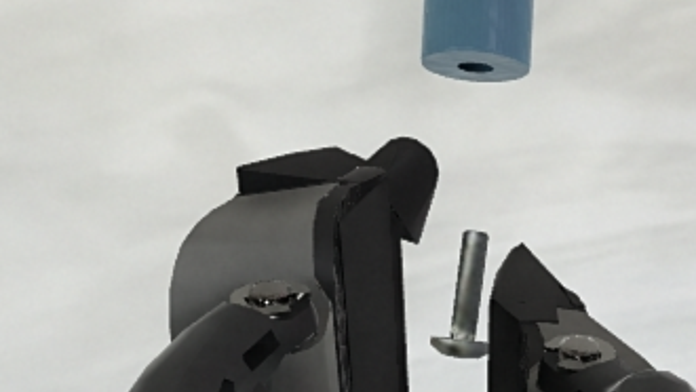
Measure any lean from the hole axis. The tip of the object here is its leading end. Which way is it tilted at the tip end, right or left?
right

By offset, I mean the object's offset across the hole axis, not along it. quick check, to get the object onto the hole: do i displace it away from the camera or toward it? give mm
toward the camera, 2.9 mm

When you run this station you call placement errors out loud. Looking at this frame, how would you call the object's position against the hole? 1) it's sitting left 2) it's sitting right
2
